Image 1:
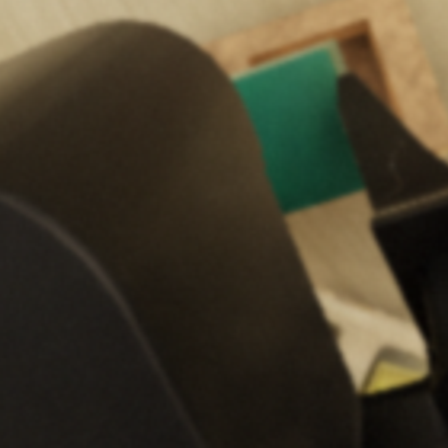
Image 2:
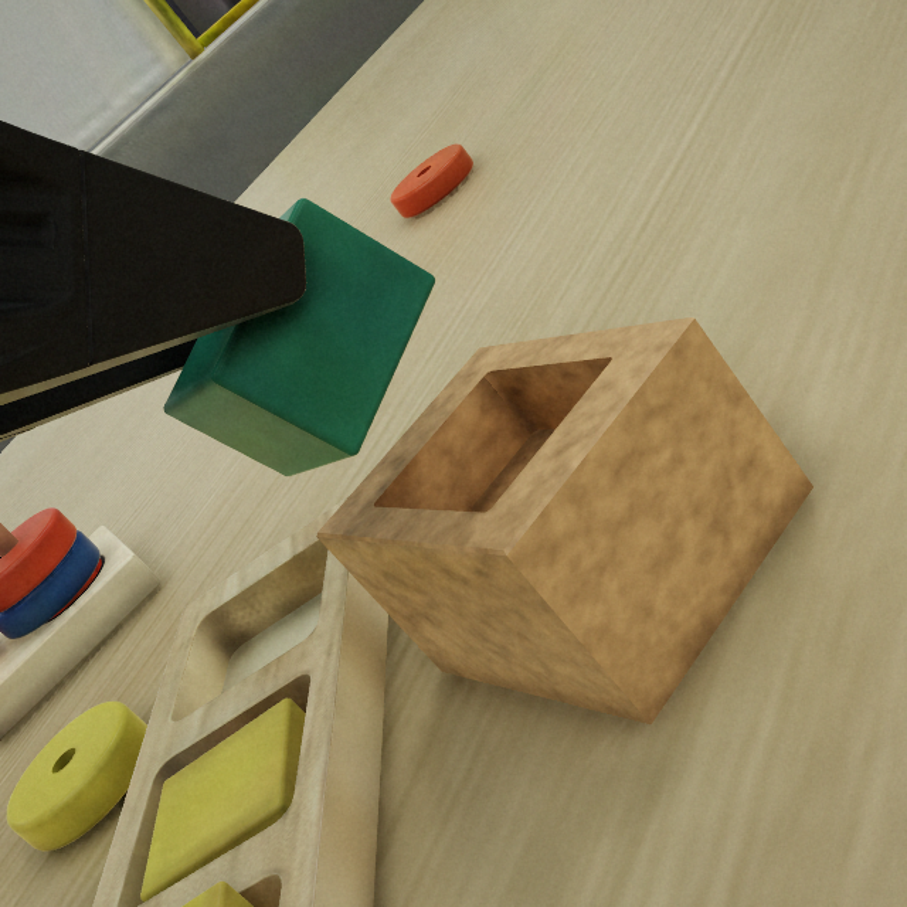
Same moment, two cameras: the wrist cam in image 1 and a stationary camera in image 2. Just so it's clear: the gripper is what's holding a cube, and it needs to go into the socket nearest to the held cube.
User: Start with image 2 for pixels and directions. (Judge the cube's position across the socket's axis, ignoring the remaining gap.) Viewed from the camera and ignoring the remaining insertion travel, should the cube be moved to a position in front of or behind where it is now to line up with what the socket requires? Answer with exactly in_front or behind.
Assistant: in_front
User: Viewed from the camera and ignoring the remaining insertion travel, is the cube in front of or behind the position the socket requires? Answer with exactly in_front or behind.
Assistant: behind
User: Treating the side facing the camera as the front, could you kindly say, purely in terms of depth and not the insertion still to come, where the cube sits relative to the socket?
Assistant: Behind it
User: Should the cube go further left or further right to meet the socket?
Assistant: right
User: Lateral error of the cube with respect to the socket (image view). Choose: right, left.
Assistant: Left
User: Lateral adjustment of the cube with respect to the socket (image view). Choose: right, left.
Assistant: Right
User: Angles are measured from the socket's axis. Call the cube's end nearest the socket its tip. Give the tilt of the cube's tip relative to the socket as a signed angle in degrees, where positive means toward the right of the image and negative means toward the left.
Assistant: +20°
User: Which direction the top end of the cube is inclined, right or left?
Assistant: It is inclined to the left.
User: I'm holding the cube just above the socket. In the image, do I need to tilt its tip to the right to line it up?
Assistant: No
